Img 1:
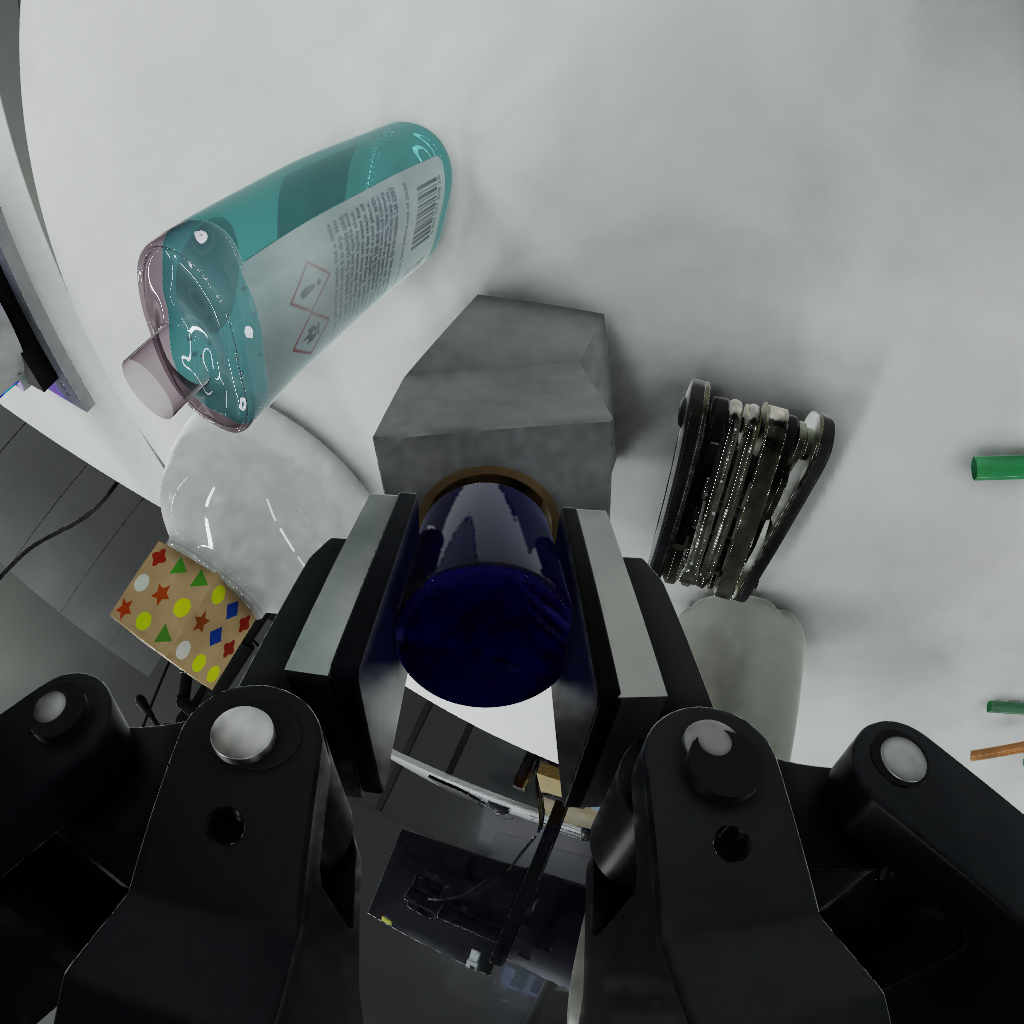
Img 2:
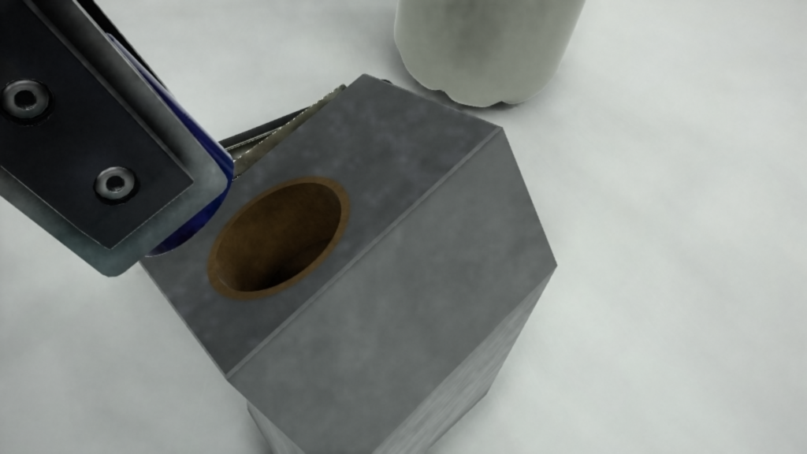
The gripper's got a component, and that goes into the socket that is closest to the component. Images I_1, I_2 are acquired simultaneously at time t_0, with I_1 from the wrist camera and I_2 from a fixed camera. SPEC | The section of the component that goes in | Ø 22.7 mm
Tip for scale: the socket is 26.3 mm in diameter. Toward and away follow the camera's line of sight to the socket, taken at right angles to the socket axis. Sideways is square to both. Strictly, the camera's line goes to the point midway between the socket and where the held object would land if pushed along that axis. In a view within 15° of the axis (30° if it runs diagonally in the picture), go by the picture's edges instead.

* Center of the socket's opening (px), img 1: x=488, y=531
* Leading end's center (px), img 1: x=485, y=543
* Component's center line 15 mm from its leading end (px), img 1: x=485, y=592
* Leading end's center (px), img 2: x=182, y=201
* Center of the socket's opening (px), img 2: x=277, y=234
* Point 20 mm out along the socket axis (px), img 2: x=215, y=155
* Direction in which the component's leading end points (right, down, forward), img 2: [0.49, 0.57, 0.66]
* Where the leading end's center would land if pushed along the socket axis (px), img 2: x=238, y=265
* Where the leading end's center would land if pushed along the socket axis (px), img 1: x=485, y=492

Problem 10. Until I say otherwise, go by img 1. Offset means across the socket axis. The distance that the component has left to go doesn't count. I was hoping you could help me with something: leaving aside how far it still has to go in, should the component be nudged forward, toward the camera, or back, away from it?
back

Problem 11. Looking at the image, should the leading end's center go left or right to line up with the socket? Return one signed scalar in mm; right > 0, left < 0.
+0.5

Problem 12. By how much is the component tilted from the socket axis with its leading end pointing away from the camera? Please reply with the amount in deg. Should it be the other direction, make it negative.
+8
